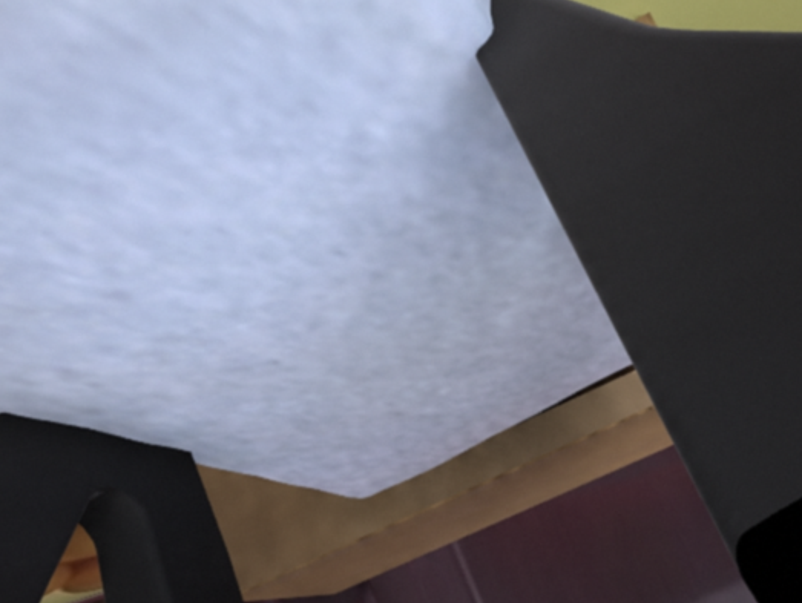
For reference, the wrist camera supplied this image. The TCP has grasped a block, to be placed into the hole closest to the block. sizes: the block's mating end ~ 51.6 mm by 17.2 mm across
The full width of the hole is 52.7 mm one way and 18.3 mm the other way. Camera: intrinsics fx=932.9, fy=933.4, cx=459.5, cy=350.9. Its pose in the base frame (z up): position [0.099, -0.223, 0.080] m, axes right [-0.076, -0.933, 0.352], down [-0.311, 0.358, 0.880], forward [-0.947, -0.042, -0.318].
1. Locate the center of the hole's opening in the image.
[533, 350]
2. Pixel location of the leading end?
[507, 366]
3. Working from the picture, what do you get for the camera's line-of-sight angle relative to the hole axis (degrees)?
19
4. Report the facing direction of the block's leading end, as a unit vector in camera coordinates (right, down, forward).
[0.43, 0.24, 0.87]
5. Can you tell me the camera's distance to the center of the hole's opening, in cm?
13.7 cm
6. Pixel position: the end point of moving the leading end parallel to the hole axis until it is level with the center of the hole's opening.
[538, 387]
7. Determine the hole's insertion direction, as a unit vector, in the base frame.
[-0.96, -0.27, 0.00]
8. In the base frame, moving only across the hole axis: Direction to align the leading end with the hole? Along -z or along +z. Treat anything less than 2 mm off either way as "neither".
-z
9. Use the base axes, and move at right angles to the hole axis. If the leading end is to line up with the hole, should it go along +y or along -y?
-y
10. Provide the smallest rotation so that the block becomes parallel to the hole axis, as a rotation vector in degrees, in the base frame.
[1, -5, -5]
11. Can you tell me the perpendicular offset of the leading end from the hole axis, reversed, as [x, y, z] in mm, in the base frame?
[0.4, -1.4, -5.4]
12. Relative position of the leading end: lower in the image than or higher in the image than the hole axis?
Lower
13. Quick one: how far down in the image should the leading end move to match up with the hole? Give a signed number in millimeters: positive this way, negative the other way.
-5.5
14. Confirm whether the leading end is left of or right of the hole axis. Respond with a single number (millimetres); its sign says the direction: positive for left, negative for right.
-0.7
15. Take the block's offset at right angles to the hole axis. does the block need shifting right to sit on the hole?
no
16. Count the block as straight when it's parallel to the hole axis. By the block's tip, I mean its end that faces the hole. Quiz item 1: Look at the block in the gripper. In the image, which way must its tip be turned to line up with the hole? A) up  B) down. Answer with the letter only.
A
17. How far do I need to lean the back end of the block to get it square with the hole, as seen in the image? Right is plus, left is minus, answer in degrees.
6°
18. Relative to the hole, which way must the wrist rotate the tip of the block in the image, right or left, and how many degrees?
Left, 6 degrees
